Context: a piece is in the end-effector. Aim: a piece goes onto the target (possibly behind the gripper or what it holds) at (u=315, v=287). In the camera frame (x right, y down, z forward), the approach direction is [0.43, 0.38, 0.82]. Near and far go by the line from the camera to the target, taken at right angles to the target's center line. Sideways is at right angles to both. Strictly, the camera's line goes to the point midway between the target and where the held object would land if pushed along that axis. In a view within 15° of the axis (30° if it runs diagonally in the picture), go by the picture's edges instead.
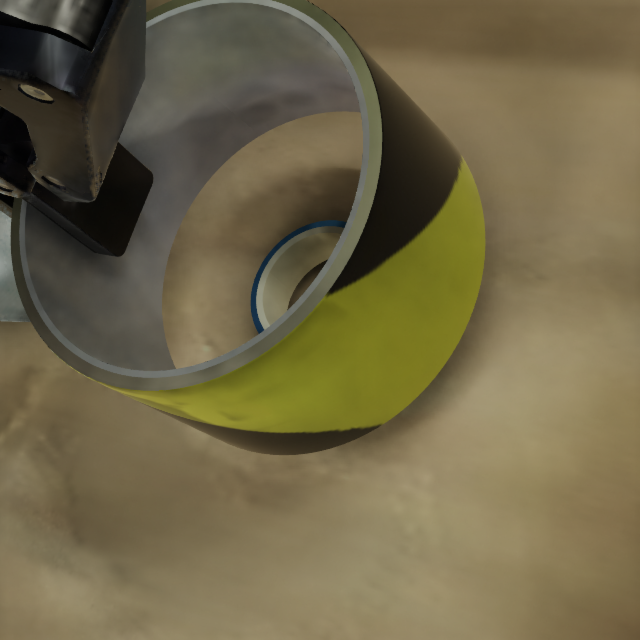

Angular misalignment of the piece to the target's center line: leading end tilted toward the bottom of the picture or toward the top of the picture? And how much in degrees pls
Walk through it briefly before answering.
Leading end at [307, 269]
50 mm back along its center line: [191, 185]
If it were straight, that would be at [197, 166]
The difference has a component of 18.5 px toward the bottom of the picture
At about 5.04 px/mm, that's 18.5 / 5.04 = 3.7 mm
Its rear end leans asin(3.7 / 50) = 4° that way, so its leading end points toward the top of the picture
So: 4 degrees up

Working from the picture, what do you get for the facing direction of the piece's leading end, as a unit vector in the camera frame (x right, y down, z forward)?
[0.46, 0.31, 0.84]

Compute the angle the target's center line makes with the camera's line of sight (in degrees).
36

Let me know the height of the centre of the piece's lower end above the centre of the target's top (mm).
6.3

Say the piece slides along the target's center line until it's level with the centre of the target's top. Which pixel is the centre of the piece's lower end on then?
[319, 280]
